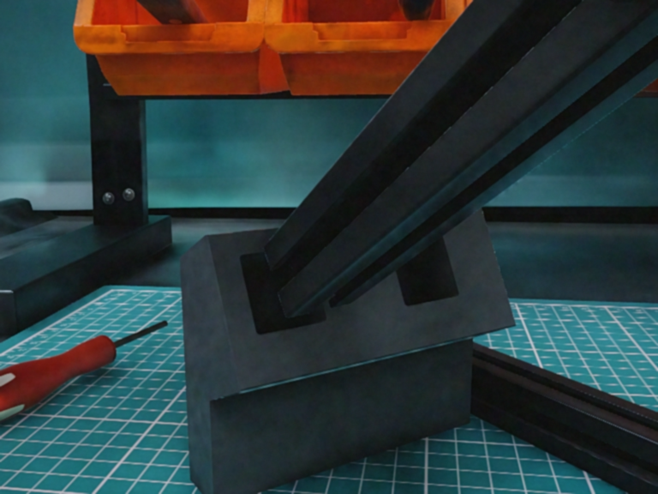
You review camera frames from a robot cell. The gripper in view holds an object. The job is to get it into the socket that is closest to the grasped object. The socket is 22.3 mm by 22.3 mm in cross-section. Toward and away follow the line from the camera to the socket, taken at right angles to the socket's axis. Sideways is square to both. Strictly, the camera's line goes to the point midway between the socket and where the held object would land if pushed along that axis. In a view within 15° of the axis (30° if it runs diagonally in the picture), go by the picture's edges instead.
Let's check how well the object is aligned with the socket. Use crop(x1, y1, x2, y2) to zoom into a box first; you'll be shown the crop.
crop(90, 60, 500, 470)
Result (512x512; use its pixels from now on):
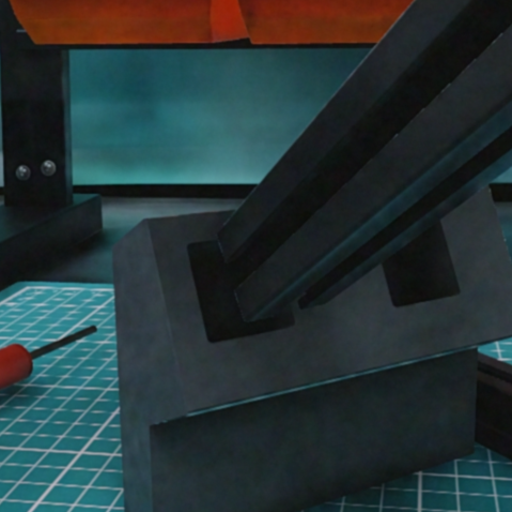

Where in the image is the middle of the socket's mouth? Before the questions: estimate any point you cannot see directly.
[242, 285]

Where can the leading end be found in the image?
[272, 267]

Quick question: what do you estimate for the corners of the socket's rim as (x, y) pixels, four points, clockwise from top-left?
[185, 243], [273, 232], [296, 326], [208, 343]

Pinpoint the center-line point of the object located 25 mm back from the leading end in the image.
[323, 220]

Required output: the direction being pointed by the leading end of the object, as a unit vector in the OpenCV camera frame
[-0.40, 0.38, 0.84]

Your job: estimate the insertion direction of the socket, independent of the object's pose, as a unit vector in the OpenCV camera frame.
[-0.49, 0.28, 0.83]

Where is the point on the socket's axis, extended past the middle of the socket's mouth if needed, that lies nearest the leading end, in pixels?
[273, 268]

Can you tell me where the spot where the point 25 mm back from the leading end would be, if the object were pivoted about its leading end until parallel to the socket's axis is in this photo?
[335, 233]

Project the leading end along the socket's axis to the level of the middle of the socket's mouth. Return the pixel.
[241, 285]

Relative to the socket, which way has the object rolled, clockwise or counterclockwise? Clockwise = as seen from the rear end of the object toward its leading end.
Counterclockwise

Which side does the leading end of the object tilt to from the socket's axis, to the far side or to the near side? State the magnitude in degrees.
Far side, 2°

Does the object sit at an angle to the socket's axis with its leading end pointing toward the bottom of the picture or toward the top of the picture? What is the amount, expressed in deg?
Down, 7°

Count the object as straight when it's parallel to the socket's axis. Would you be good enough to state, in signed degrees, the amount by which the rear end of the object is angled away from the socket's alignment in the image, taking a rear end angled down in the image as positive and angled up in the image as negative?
-7°
